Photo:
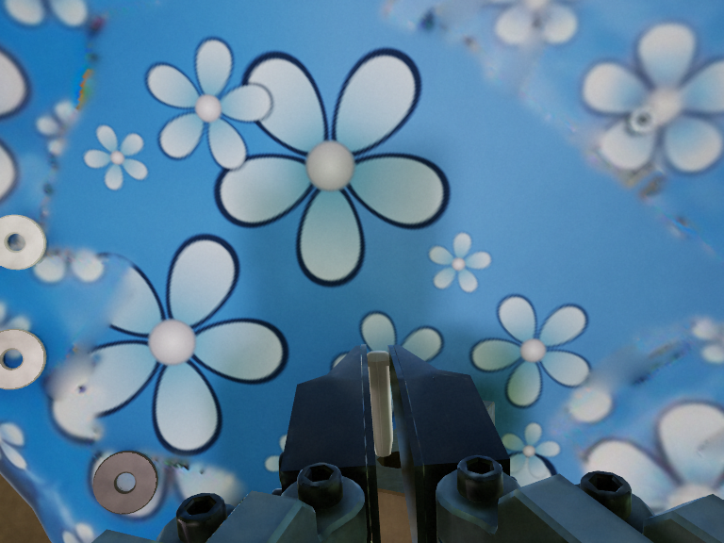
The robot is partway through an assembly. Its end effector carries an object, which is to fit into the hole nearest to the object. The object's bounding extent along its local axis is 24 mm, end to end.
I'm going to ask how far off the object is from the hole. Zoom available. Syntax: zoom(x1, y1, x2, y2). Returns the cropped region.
zoom(290, 330, 500, 540)
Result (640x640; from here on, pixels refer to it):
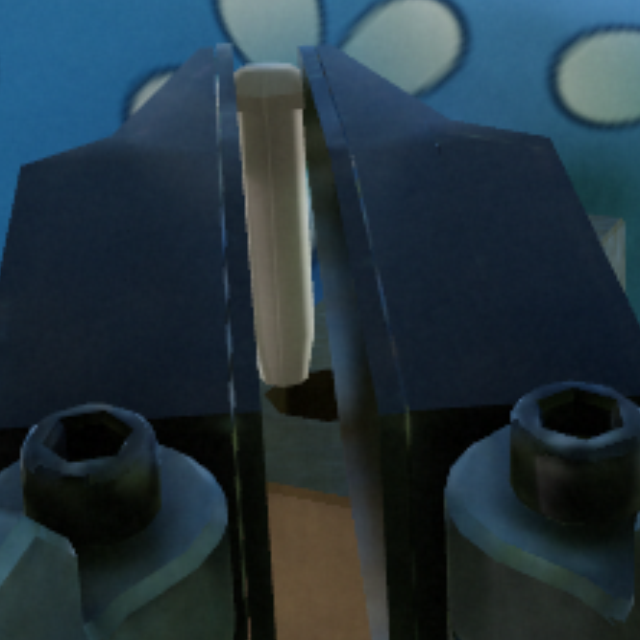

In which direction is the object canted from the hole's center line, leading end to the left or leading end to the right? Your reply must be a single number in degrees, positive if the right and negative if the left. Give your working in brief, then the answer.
Leading end at (284, 377)
20 mm back along its center line: (269, 115)
If it were straight, that would be at (274, 116)
The difference has a component of 4.4 px to the left
At about 13.55 px/mm, that's 4.4 / 13.55 = 0.3 mm
Its rear end leans asin(0.3 / 20) = 1° that way, so its leading end points to the right
So: 1

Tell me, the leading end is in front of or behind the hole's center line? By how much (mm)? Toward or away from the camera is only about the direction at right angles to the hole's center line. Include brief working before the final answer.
Leading end at (284, 377), hole at (329, 394)
Gap along the axis ≈ 2.6 mm
Pushed straight in, it lands at (285, 411)
Its miss has a component of 16.4 px toward the viewer
Scale that way ≈ 5.42 px/mm
Offset = 16.4 / 5.42 = 3.0 mm
So: 3.0 mm in front

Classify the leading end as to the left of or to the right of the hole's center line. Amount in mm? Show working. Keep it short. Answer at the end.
Leading end at (284, 377), hole at (329, 394)
Gap along the axis ≈ 2.6 mm
Pushed straight in, it lands at (285, 411)
Its miss has a component of 44.4 px to the left
Scale that way ≈ 13.23 px/mm
Offset = 44.4 / 13.23 = 3.4 mm
So: 3.4 mm left

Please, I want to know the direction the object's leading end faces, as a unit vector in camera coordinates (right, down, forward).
[0.06, 1.00, 0.07]

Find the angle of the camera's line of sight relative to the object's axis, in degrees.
68
